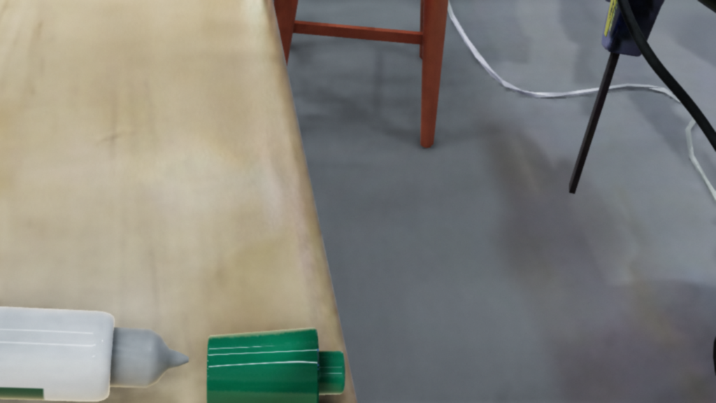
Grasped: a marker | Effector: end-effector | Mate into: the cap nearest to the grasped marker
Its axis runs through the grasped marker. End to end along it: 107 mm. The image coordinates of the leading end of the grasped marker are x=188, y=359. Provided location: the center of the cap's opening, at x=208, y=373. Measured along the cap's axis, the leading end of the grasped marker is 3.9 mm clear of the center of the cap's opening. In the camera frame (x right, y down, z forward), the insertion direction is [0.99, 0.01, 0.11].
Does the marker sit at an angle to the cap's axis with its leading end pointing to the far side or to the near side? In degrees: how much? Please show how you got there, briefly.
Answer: Leading end at x=188, y=359
30 mm back along its center line: x=32, y=353
If it were straight, that would be at x=34, y=360
The difference has a component of 3.3 px to the near side
At about 1.02 px/mm, that's 3.3 / 1.02 = 3.2 mm
Its back end leans asin(3.2 / 30) = 6° that way, so its leading end points to the far side
So: 6° to the far side
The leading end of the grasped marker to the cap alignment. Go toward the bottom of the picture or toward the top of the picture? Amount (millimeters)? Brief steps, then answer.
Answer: Leading end at x=188, y=359, cap at x=208, y=373
Gap along the axis ≈ 3.9 mm
Pushed straight in, it lands at x=208, y=359
Its miss has a component of 14.0 px toward the top of the picture
Scale that way ≈ 5.04 px/mm
Offset = 14.0 / 5.04 = 2.8 mm
So: 2.8 mm down
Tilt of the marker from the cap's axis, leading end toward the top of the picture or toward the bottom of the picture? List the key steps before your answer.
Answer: Leading end at x=188, y=359
30 mm back along its center line: x=32, y=353
If it were straight, that would be at x=34, y=360
The difference has a component of 6.6 px toward the top of the picture
At about 5.17 px/mm, that's 6.6 / 5.17 = 1.3 mm
Its back end leans asin(1.3 / 30) = 2° that way, so its leading end points toward the bottom of the picture
So: down
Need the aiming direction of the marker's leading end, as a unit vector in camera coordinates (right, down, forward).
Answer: [0.98, 0.07, 0.21]
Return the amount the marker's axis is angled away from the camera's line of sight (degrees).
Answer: 87
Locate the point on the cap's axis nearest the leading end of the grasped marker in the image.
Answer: x=188, y=373
